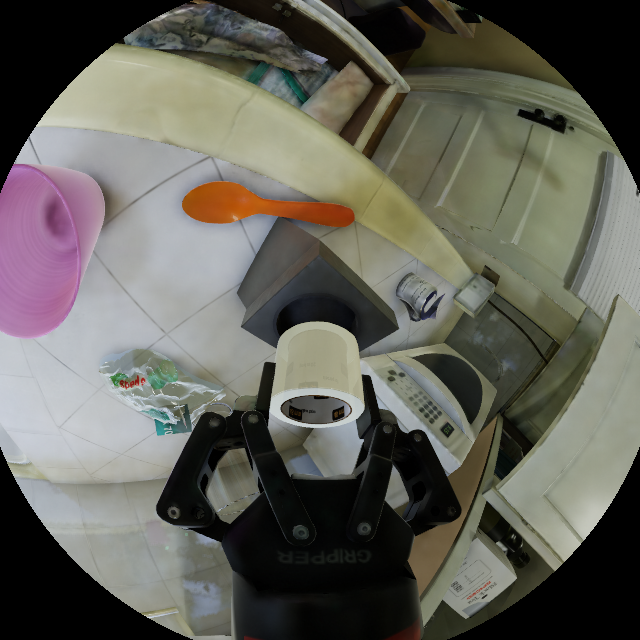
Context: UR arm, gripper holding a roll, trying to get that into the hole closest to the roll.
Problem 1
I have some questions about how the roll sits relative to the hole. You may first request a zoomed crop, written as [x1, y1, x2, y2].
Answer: [200, 270, 410, 480]
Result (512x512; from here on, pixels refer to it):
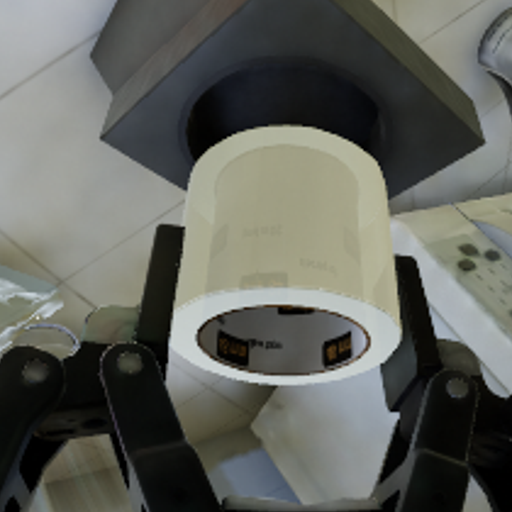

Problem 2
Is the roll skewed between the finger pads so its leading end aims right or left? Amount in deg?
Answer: right, 1°
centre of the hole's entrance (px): [285, 141]
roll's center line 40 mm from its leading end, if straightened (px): [283, 317]
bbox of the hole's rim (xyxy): [186, 64, 384, 202]
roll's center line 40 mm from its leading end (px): [284, 316]
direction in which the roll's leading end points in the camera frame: [0.01, -0.69, 0.72]
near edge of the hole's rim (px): [287, 62]
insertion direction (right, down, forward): [0.01, -0.70, 0.72]
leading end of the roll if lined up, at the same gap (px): [284, 175]

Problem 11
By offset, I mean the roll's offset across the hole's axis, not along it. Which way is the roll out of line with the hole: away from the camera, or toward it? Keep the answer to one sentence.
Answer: It is out of line away from the camera.

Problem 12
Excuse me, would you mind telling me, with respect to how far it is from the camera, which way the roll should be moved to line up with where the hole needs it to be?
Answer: Nearer the camera

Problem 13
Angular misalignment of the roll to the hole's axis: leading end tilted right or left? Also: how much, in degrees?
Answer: 0°
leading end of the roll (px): [286, 195]
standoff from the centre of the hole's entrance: 13.4 mm
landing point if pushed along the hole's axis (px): [287, 161]

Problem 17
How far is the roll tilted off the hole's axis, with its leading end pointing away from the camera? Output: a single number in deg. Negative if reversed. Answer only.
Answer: 1
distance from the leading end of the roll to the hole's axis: 8.9 mm
